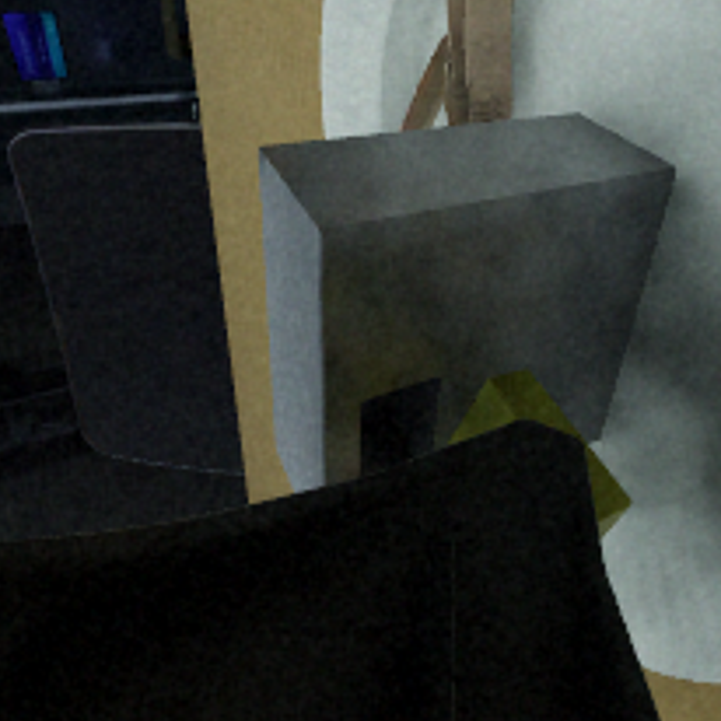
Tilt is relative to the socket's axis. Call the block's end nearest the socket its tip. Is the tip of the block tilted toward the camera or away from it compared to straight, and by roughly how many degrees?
Toward the camera, 12°

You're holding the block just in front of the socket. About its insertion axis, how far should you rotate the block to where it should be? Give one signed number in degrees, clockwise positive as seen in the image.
-15°

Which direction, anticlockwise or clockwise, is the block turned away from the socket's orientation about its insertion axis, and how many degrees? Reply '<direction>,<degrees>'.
clockwise,15

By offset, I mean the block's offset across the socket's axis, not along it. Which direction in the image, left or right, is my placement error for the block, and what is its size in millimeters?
Right, 16.9 mm
